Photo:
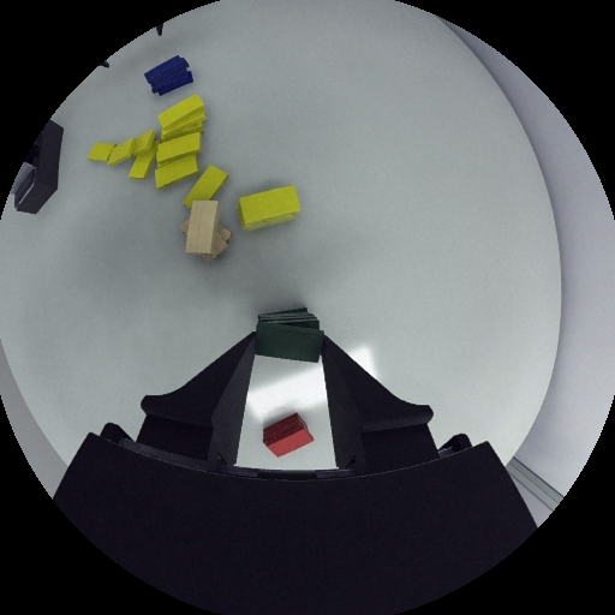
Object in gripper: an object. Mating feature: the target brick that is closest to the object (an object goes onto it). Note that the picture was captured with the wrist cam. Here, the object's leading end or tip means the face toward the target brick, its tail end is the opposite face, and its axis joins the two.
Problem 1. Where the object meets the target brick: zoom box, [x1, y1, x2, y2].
[220, 270, 350, 400]
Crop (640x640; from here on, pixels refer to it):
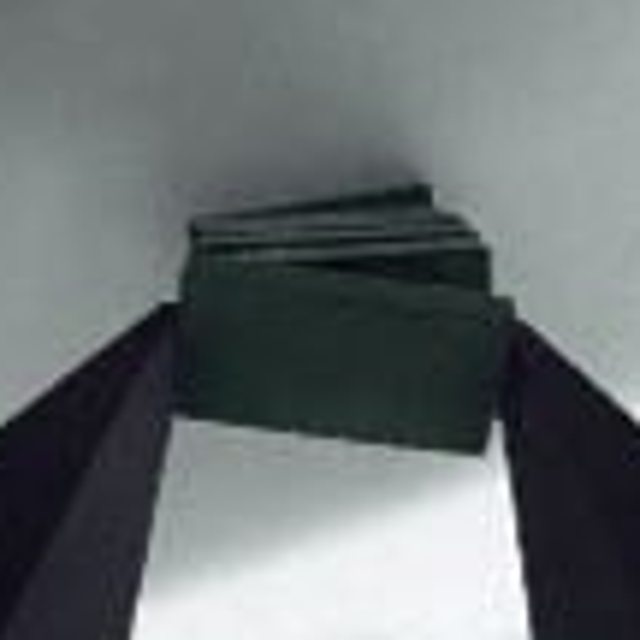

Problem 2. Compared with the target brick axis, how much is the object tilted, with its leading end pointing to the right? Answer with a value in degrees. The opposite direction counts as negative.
9

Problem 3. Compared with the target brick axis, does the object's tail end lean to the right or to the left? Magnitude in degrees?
Left, 9 deg

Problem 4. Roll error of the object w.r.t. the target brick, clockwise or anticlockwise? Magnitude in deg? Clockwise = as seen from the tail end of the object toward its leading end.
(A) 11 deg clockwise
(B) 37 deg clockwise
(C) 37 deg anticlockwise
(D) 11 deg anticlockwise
A

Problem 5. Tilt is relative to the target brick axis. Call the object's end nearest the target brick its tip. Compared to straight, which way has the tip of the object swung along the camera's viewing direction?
Toward the camera

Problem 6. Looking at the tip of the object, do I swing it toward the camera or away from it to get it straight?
Away

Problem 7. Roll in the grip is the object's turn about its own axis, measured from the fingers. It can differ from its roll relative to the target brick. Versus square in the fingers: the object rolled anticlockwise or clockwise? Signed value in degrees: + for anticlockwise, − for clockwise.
-6

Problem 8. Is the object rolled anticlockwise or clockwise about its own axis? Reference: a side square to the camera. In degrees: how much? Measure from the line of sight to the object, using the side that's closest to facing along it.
Clockwise, 7 deg
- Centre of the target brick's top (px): (338, 332)
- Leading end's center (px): (340, 344)
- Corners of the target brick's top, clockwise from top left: (177, 265), (488, 245), (491, 392), (191, 415)
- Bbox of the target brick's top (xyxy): [177, 245, 491, 415]
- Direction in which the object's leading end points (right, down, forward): [-0.06, -0.36, 0.93]
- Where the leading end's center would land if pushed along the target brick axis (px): (335, 329)
